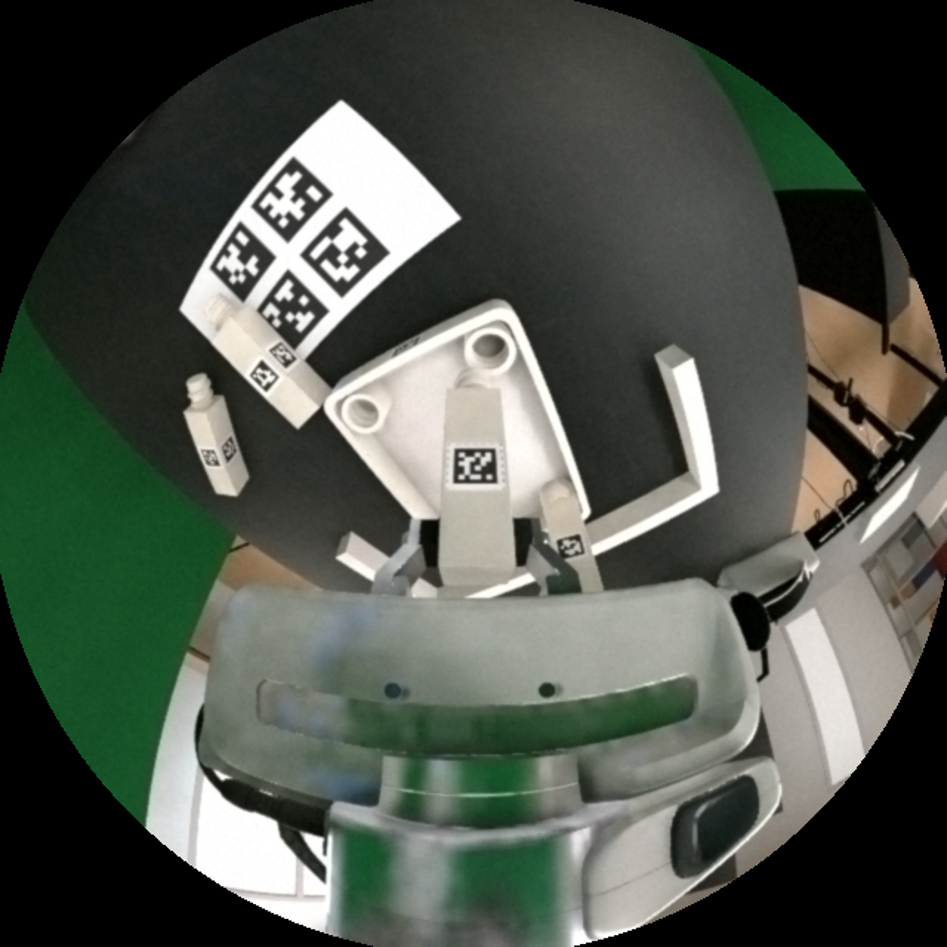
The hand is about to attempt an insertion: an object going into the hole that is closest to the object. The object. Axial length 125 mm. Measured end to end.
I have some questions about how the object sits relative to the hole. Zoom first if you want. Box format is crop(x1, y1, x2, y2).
crop(370, 310, 570, 510)
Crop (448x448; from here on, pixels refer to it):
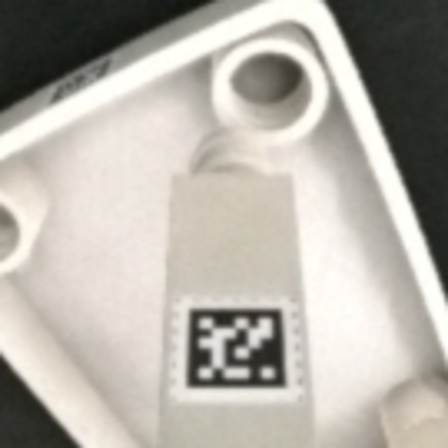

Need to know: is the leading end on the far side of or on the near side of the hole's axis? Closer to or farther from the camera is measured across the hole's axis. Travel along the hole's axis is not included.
far side

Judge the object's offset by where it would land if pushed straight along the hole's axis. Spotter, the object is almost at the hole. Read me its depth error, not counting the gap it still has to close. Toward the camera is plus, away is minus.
-15.6 mm

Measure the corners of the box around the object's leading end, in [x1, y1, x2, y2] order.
[195, 125, 266, 178]

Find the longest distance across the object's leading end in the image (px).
71 px

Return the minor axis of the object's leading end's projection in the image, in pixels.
53 px

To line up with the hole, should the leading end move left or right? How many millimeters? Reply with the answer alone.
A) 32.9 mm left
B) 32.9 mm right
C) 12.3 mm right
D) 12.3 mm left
C

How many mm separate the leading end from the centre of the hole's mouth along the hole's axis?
Can't tell exactly from this far: about 0 to 15 mm. A closer look would settle it.

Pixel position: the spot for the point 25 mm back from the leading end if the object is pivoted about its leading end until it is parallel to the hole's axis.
(232,191)

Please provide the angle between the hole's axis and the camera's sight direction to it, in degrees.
19.5°

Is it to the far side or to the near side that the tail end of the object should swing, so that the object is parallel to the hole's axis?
near side

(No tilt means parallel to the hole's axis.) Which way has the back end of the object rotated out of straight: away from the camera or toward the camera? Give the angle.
Away from the camera, 16.2°

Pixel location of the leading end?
(231,152)

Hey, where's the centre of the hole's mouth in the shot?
(269,92)

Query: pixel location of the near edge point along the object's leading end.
(227,125)

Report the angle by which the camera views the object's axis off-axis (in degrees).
40.1°

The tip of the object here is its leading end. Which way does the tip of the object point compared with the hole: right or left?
Right

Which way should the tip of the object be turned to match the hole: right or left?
Left

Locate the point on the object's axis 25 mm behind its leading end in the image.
(232,213)

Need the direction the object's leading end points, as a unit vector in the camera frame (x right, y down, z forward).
[-0.01, -0.83, 0.55]

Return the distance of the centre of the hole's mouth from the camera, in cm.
21.4 cm

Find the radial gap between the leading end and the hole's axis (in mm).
19.9 mm
